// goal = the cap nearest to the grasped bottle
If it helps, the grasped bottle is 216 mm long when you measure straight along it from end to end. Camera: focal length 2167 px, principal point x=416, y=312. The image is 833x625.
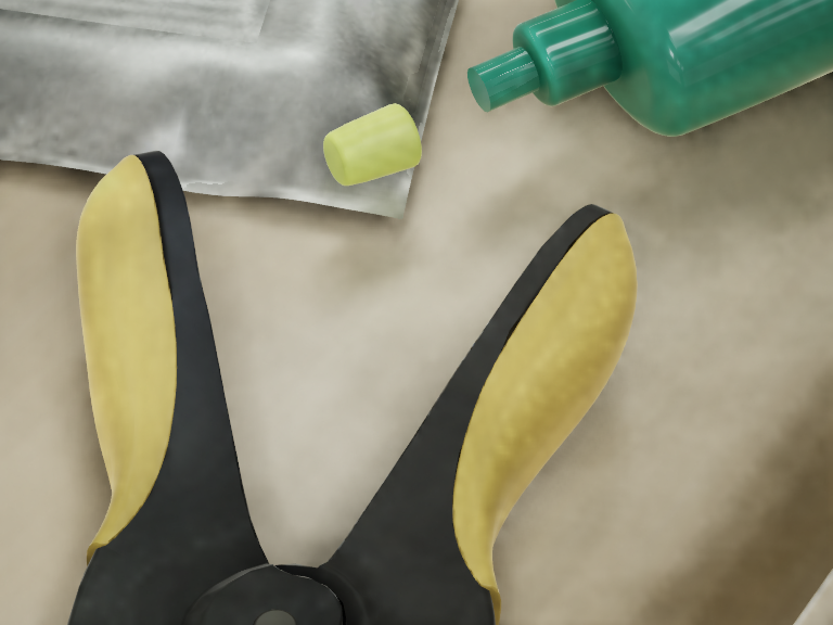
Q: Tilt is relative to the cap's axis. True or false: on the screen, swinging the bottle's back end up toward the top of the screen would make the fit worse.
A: True
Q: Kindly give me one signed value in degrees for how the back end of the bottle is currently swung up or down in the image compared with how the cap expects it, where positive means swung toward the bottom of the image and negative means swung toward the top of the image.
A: -3°
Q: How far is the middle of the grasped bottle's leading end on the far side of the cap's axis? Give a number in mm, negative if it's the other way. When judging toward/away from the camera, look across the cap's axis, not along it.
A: -2.8
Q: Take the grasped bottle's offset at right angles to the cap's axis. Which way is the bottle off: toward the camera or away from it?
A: Toward the camera, 2.8 mm.
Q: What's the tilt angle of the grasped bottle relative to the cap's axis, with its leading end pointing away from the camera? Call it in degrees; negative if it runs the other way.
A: 5
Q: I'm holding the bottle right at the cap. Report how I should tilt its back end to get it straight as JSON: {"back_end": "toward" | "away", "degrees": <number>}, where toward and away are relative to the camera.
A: {"back_end": "away", "degrees": 5}
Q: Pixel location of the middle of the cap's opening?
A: x=407, y=133
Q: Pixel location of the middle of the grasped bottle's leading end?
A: x=478, y=90
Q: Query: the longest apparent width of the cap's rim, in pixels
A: 54
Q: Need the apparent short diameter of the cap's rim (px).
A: 19
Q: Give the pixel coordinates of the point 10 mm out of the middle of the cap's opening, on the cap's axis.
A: x=456, y=116
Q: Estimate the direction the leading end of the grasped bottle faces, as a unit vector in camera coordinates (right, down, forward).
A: [-0.88, 0.40, -0.24]
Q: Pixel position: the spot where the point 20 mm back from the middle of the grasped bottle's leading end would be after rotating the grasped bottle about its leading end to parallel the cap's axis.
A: x=573, y=55
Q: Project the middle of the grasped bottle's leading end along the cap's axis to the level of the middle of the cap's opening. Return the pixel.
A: x=407, y=115
